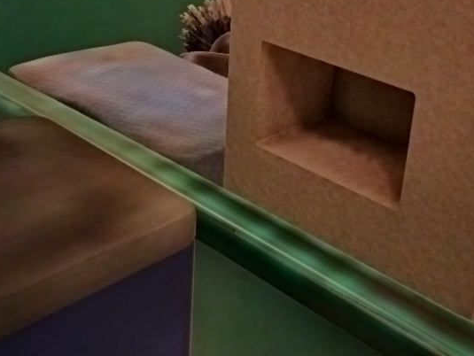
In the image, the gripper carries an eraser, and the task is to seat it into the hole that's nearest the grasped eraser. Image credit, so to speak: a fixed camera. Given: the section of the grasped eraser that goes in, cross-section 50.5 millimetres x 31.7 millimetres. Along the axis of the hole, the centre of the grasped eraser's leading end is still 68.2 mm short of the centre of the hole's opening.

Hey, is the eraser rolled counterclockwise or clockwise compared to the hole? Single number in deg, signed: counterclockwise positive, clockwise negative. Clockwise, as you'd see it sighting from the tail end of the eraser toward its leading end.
0
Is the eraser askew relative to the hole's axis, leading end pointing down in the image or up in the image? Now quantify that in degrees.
0°
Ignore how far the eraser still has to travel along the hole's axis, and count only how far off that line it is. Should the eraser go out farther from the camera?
Yes
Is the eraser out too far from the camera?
No
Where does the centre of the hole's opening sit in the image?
[326, 122]
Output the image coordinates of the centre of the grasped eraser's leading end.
[115, 227]
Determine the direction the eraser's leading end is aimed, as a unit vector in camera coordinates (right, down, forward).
[0.64, -0.22, 0.74]
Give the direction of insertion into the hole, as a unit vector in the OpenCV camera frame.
[0.64, -0.22, 0.74]
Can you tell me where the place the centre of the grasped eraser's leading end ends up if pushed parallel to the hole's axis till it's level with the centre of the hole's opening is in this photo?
[338, 134]
